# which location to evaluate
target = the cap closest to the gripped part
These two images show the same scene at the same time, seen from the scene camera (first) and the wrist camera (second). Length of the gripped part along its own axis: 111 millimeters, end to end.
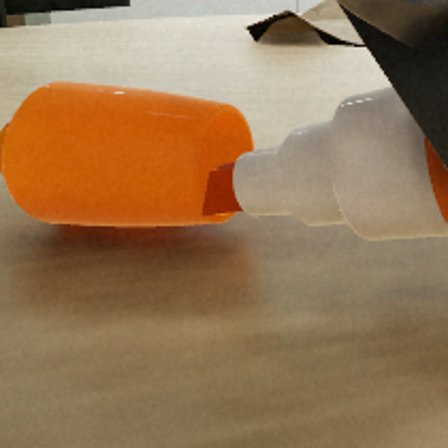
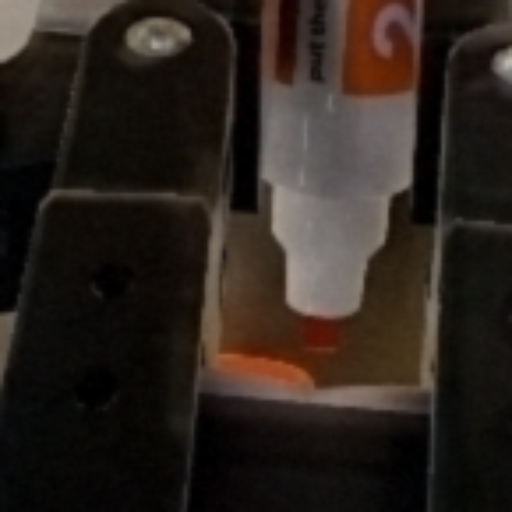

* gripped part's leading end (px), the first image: (205, 199)
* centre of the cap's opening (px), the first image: (226, 163)
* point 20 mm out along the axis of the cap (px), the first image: (381, 173)
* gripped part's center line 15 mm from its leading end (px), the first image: (326, 181)
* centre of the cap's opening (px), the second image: (237, 372)
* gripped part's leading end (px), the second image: (318, 356)
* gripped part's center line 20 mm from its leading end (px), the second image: (334, 160)
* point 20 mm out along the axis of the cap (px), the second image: (253, 164)
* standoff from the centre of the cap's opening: 2 mm
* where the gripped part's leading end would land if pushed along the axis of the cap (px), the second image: (317, 374)
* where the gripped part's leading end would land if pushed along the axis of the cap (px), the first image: (192, 198)
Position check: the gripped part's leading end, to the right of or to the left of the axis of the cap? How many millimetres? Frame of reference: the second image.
8 mm right
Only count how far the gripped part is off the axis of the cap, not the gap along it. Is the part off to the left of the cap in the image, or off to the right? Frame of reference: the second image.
It's off to the right.
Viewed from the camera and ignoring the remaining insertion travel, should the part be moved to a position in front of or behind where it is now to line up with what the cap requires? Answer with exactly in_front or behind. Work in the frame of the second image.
in_front
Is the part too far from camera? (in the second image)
Yes
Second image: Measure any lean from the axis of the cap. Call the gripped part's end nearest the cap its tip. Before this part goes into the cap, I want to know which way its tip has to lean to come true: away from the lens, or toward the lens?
Toward the lens
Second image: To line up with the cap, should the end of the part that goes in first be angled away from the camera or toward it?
toward
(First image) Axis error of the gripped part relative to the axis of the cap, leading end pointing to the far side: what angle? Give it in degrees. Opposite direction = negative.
4
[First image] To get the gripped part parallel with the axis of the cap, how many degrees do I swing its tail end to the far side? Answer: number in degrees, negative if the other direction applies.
4
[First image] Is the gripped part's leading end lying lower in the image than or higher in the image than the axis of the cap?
lower
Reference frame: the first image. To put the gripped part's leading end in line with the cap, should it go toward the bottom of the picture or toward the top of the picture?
up
